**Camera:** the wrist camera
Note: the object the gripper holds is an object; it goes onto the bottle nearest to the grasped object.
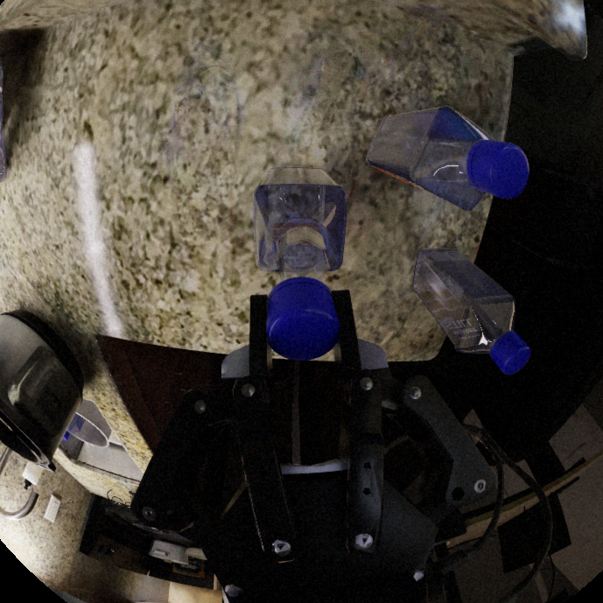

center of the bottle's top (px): [303, 264]
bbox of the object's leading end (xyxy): [266, 276, 333, 329]
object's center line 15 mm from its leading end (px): [302, 327]
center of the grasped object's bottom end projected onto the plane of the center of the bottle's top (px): [299, 293]
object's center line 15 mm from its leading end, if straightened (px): [301, 324]

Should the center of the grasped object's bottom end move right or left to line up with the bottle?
right

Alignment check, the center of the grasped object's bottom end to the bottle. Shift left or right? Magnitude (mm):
3 mm right

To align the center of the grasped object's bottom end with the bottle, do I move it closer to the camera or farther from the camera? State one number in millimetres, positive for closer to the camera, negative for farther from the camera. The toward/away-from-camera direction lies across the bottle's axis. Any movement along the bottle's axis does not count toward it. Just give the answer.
16

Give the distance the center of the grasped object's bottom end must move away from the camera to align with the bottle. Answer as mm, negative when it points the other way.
-16

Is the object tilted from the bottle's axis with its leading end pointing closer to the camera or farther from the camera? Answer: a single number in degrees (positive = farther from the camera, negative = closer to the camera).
-5.9

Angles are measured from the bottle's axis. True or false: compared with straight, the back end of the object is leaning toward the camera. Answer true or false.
false

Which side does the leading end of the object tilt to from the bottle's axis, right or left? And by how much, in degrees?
0.8° left
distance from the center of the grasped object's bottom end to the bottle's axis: 16 mm
